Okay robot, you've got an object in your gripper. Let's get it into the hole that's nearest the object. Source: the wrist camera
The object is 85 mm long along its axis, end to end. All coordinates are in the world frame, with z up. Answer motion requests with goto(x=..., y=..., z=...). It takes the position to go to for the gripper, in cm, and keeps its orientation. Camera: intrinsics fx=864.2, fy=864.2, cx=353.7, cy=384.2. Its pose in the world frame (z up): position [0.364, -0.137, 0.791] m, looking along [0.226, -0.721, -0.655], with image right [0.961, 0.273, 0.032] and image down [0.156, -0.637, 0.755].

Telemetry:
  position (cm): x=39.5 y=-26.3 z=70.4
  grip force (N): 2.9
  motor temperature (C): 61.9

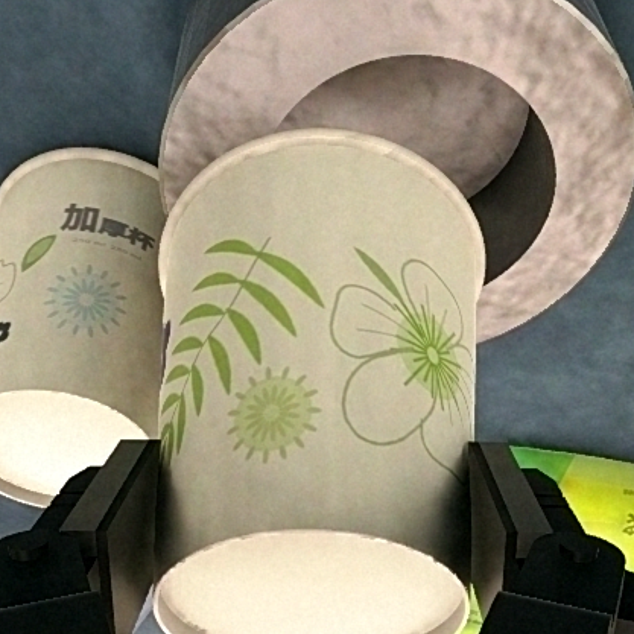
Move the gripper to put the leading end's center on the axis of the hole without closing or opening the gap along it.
goto(x=41.5, y=-25.7, z=70.4)
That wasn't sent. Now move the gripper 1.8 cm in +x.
goto(x=41.3, y=-26.3, z=70.4)
